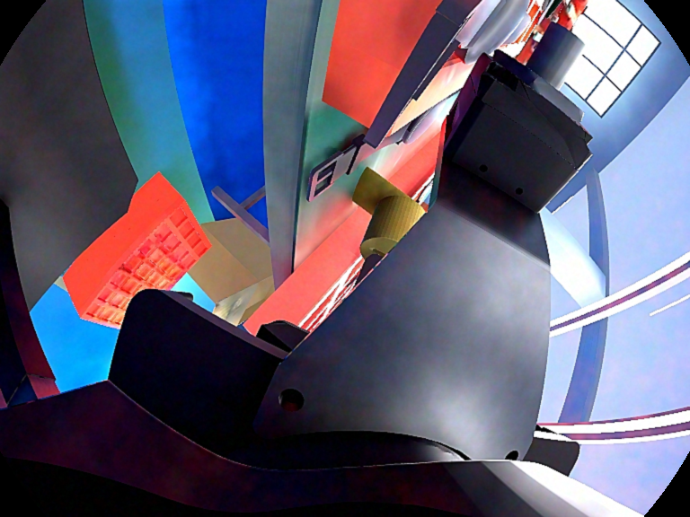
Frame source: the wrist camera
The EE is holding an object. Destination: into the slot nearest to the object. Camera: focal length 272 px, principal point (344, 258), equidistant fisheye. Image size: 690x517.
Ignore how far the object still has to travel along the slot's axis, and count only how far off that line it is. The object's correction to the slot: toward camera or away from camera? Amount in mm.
Away from camera, 2.4 mm.
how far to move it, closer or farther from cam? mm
farther, 2.4 mm
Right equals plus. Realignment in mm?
2.2 mm
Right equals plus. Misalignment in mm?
-2.2 mm
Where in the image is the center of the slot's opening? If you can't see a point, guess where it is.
(387, 257)
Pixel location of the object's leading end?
(383, 258)
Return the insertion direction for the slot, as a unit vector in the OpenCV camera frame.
[0.34, -0.79, 0.50]
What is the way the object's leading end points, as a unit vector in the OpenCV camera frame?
[0.33, -0.79, 0.52]
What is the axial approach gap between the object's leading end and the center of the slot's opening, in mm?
3.2 mm
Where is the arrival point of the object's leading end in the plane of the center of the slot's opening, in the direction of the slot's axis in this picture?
(384, 253)
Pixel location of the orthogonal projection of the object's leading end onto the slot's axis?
(386, 261)
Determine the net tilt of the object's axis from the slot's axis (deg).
0.8°
